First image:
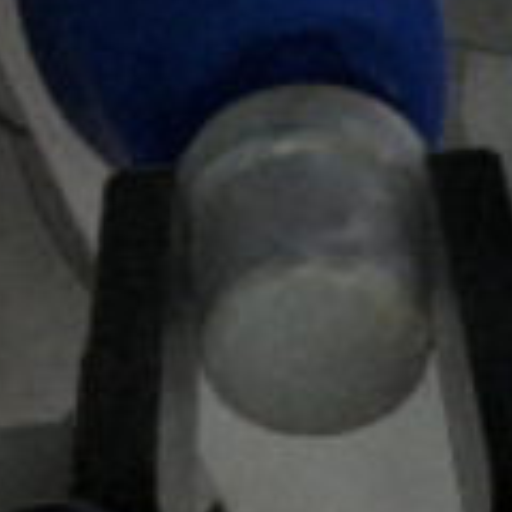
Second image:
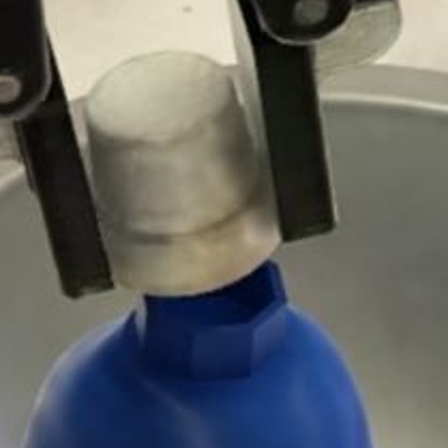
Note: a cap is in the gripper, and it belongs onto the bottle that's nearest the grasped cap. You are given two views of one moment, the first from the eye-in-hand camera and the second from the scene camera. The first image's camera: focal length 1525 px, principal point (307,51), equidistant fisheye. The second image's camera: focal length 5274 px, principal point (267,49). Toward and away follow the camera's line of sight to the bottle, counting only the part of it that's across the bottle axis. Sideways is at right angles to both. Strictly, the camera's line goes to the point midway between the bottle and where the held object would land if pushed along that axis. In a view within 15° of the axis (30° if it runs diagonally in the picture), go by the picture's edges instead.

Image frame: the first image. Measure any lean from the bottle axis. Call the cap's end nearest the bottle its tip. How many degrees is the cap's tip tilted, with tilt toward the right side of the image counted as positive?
10.6°
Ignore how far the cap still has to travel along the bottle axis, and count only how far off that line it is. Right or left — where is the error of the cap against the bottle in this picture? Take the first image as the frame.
Left
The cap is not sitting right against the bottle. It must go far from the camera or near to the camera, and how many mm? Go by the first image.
Far from the camera, by 2 mm.
